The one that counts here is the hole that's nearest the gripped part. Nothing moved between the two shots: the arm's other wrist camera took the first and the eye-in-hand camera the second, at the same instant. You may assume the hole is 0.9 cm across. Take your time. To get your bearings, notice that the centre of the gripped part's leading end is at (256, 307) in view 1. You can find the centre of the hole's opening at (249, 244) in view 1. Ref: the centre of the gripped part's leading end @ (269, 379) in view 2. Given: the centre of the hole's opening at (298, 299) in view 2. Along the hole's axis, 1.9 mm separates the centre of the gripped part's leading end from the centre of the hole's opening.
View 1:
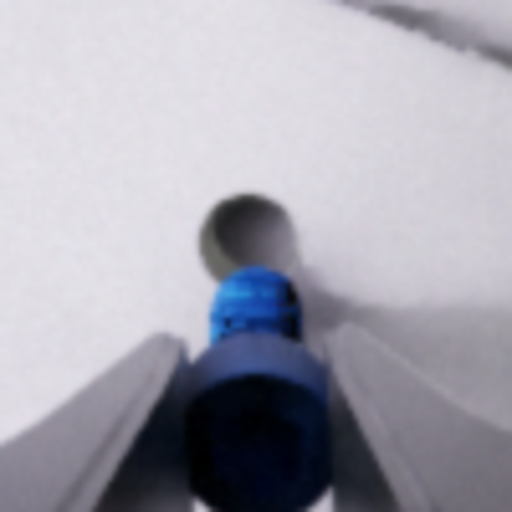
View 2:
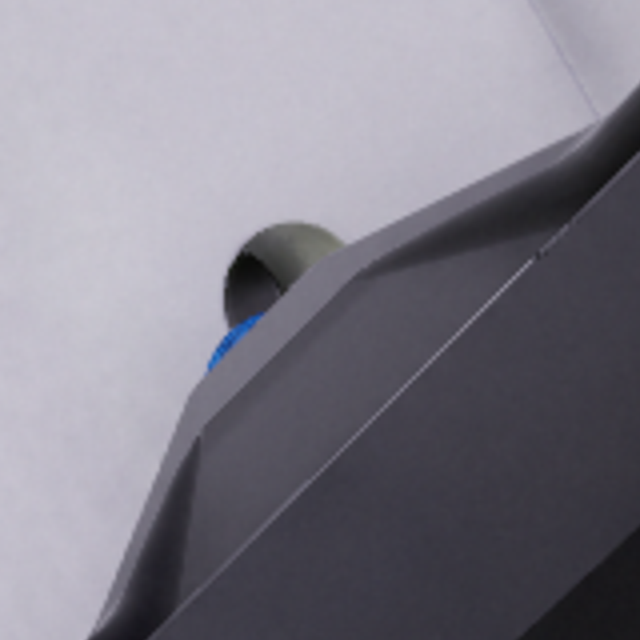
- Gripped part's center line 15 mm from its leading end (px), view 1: (255, 376)
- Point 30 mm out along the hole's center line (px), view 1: (223, 302)
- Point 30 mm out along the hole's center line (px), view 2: (515, 257)
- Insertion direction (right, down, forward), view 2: [-0.30, 0.14, 0.94]
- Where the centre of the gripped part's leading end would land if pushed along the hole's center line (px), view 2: (258, 381)
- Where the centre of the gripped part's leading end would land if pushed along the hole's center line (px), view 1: (257, 303)
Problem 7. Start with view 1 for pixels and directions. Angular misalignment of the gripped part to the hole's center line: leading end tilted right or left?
Left
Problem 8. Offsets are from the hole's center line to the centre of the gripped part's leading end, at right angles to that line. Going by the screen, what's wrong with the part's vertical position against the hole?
It's low
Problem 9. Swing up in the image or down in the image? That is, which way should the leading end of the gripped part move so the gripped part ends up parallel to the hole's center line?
Down
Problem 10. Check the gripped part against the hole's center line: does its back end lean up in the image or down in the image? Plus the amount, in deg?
11.6 degrees down
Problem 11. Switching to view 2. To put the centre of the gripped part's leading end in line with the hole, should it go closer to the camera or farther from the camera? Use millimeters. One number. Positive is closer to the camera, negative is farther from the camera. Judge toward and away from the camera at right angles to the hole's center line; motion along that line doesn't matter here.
-3.4
